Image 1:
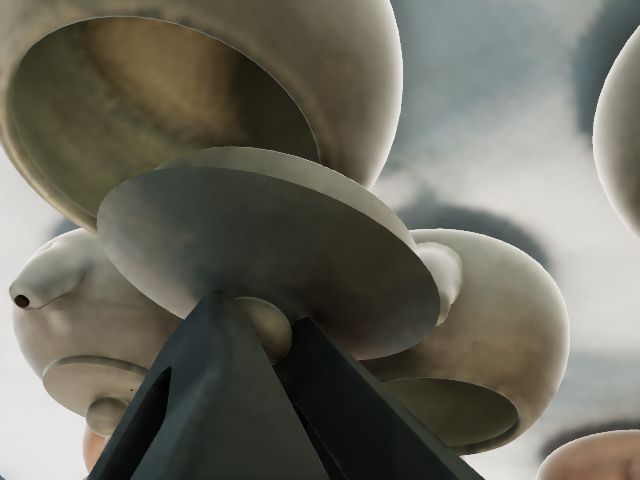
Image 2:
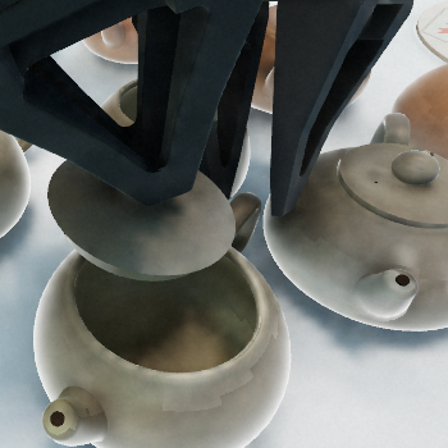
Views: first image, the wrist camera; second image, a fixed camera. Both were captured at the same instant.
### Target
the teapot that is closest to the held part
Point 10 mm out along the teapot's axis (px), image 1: (146, 202)

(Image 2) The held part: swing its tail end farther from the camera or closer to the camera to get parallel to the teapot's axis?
Closer
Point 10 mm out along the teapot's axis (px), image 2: (167, 268)
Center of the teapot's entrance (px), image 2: (163, 289)
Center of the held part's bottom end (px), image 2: (135, 220)
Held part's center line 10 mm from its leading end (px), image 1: (262, 293)

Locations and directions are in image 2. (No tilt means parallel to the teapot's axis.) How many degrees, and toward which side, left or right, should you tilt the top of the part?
9 degrees, left

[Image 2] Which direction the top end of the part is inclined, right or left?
It is inclined to the right.
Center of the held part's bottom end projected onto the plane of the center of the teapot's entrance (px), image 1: (284, 217)
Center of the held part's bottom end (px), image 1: (278, 245)
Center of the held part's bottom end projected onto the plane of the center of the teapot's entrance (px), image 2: (134, 235)

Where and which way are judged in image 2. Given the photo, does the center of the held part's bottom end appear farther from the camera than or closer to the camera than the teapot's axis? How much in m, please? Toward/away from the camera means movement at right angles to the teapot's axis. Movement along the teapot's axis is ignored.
0.021 m farther
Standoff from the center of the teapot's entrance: 0.007 m
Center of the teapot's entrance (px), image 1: (165, 162)
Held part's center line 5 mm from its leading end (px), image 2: (138, 209)

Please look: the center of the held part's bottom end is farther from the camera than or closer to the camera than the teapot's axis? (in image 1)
Farther

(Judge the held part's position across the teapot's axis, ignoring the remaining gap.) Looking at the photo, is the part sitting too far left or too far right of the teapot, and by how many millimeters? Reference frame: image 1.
Too far right, 23 mm
